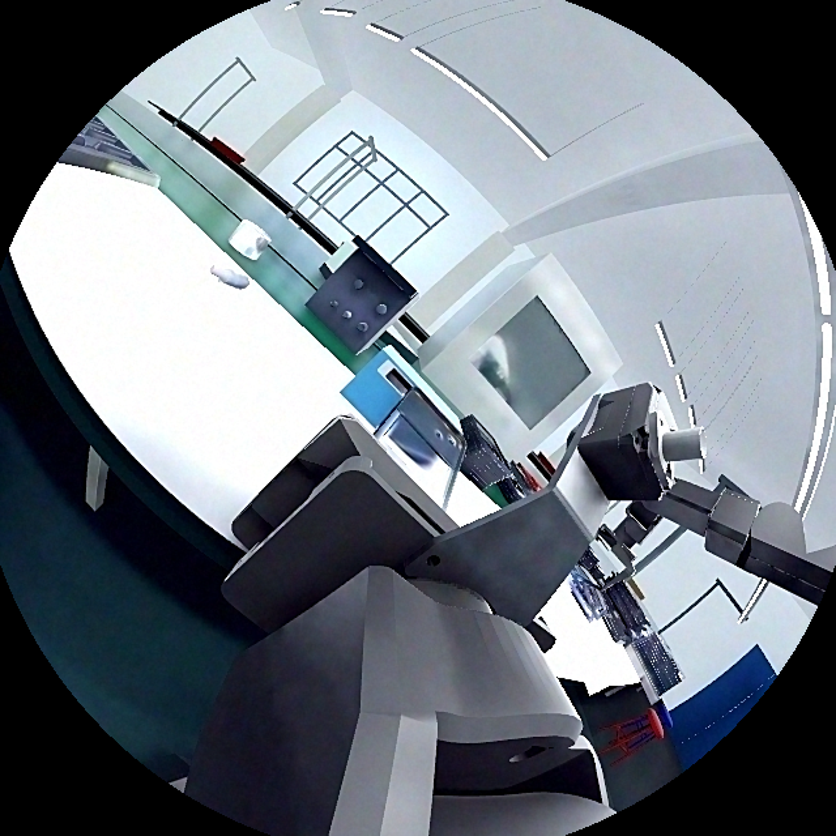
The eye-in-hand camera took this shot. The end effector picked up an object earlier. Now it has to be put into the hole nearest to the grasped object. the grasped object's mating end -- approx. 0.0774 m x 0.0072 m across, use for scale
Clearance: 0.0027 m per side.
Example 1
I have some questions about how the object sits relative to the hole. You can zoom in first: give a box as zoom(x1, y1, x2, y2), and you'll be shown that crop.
zoom(340, 320, 520, 500)
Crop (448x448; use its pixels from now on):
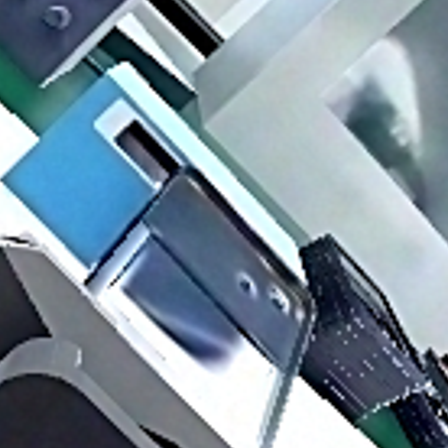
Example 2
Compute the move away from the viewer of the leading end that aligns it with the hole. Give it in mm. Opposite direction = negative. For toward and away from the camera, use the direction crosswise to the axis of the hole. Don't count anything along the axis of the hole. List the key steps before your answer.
Leading end at (249, 235), hole at (195, 204)
Gap along the axis ≈ 11.0 mm
Pushed straight in, it lands at (248, 227)
Its miss has a component of 22.5 px away from the viewer
Scale that way ≈ 2.43 px/mm
Offset = 22.5 / 2.43 = 9.3 mm
Answer: -9.3
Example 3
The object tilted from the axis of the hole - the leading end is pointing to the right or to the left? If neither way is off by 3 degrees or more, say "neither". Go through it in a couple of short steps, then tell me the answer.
Leading end at (249, 235)
50 mm back along its center line: (215, 303)
If it were straight, that would be at (254, 281)
The difference has a component of 38.7 px to the left
At about 3.07 px/mm, that's 38.7 / 3.07 = 12.6 mm
Its rear end leans asin(12.6 / 50) = 15° that way, so its leading end points to the right
Answer: Right
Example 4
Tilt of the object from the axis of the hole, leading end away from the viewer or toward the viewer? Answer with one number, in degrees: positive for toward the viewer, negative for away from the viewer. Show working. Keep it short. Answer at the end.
Leading end at (249, 235)
50 mm back along its center line: (215, 303)
If it were straight, that would be at (254, 281)
The difference has a component of 24.7 px away from the viewer
At about 2.86 px/mm, that's 24.7 / 2.86 = 8.6 mm
Its rear end leans asin(8.6 / 50) = 10° that way, so its leading end points toward the viewer
Answer: 10
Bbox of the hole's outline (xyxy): [111, 117, 276, 287]
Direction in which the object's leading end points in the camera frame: [0.29, -0.45, 0.85]
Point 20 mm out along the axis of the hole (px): (193, 218)
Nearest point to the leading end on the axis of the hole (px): (194, 212)
